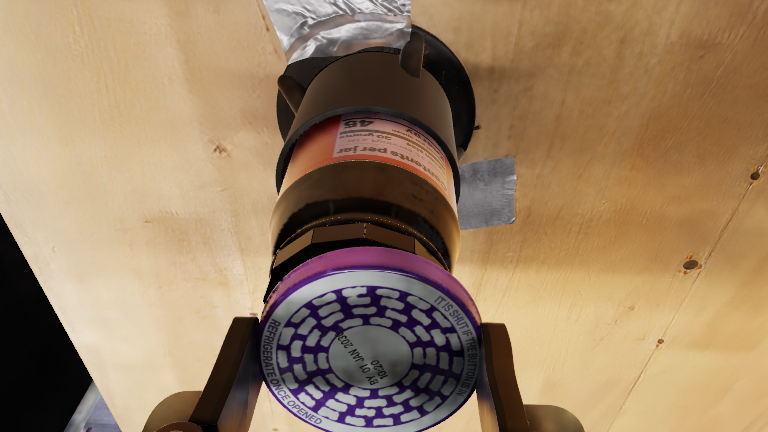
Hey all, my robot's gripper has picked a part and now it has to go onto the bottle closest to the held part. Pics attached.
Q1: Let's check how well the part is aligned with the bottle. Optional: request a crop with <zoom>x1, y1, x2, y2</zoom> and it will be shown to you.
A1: <zoom>90, 42, 480, 432</zoom>
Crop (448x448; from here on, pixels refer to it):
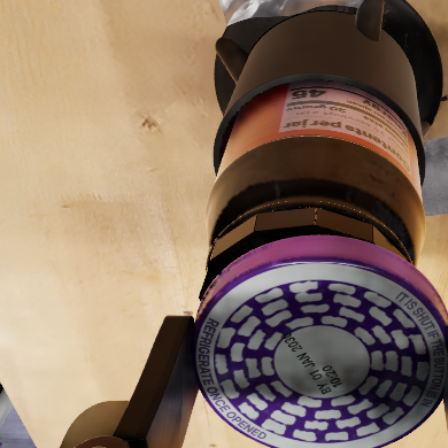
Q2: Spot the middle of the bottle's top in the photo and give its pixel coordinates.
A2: [306, 306]
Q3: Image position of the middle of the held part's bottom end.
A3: [323, 344]
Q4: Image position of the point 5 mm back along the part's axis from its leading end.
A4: [322, 357]
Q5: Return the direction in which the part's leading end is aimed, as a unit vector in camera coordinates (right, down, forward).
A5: [0.02, -0.45, 0.89]
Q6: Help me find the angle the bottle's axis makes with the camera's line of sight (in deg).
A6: 48
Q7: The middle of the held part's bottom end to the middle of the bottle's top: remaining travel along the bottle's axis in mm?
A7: 13 mm
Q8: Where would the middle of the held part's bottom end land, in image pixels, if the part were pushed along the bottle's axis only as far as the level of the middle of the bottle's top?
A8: [325, 307]
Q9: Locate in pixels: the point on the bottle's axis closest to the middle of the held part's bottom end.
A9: [303, 343]
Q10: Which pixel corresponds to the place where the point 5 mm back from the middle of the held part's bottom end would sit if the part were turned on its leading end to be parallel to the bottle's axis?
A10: [322, 359]
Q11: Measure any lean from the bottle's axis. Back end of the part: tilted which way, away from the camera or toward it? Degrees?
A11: Toward the camera, 11°
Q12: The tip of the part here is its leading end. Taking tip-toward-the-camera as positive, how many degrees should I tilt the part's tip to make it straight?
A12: 11 degrees
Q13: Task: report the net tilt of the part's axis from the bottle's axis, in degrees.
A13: 11
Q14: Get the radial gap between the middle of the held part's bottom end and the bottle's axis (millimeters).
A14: 5
